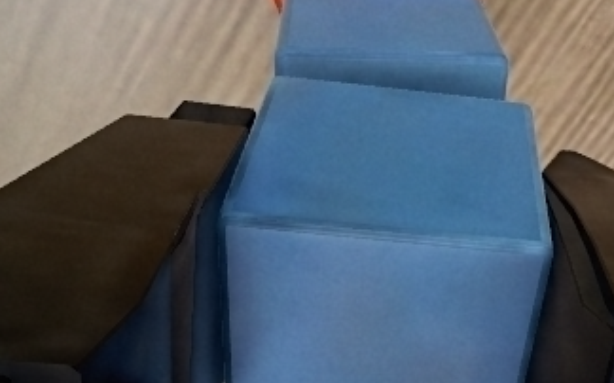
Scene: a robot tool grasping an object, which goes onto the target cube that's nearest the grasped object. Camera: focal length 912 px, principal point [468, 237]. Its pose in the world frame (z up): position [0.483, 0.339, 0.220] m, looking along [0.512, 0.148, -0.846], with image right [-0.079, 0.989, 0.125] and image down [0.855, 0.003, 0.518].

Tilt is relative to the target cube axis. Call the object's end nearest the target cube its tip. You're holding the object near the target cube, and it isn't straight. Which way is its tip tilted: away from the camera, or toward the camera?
toward

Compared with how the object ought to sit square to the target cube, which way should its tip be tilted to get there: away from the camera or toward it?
Away from the camera

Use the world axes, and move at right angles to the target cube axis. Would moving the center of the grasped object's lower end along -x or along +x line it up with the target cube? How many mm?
-x, 1.8 mm

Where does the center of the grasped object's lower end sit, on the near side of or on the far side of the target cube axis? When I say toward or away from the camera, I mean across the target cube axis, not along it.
Far side

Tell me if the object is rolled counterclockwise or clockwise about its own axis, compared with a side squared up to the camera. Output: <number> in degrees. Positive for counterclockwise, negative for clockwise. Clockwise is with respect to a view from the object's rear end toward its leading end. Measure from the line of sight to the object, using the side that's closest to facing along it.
+0.4

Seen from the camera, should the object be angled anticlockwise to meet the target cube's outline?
Yes

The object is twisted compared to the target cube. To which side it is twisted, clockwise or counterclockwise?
Clockwise

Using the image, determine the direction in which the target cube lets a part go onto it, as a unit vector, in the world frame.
[0.00, 0.00, -1.00]

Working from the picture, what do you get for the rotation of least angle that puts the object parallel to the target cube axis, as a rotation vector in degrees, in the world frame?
[-6, -4, 0]

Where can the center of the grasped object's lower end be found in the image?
[392, 198]

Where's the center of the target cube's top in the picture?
[389, 163]

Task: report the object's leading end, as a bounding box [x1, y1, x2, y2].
[269, 71, 533, 304]

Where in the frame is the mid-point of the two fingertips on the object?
[384, 234]

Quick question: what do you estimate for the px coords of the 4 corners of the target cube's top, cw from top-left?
[271, 47], [512, 55], [490, 260], [278, 260]

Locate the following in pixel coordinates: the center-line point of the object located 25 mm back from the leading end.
[378, 333]

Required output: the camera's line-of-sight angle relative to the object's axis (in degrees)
32.8°

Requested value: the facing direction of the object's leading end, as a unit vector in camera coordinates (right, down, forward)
[-0.01, -0.57, 0.82]

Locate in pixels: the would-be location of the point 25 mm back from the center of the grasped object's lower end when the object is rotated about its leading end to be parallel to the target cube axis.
[406, 319]

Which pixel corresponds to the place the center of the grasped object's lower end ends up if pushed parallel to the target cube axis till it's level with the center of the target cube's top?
[390, 175]
